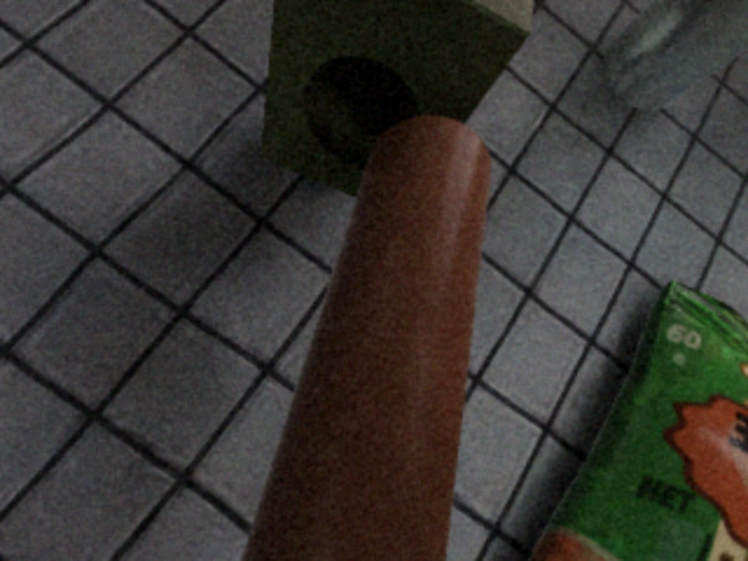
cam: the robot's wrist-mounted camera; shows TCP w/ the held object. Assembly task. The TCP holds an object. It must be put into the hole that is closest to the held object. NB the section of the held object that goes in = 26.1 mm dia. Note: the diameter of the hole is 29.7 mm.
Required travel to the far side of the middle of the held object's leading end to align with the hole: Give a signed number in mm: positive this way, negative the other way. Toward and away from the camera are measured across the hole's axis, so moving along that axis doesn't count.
6.3
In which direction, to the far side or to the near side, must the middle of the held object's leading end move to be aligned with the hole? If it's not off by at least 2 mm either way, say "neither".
Far side
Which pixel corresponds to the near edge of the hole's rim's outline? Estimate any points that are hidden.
(371, 58)
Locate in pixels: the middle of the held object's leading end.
(428, 167)
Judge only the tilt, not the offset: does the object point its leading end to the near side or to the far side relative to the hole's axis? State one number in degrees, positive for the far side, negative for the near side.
0
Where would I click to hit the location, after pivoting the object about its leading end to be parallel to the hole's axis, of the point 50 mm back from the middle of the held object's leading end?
(376, 392)
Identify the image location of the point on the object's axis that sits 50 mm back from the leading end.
(378, 392)
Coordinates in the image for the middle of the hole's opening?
(360, 119)
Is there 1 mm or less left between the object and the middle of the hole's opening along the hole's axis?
No
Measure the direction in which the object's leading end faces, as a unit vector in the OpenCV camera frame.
[0.24, -0.88, 0.41]
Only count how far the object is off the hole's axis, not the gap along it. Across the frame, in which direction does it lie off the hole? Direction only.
right
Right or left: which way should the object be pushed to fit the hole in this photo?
It should be pushed to the left.
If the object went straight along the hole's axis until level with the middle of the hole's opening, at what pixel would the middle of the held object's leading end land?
(439, 120)
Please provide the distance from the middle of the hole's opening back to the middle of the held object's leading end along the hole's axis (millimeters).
15.5 mm
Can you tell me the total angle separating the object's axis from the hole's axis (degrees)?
0 deg
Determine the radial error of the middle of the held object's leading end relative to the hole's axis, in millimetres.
19.5 mm
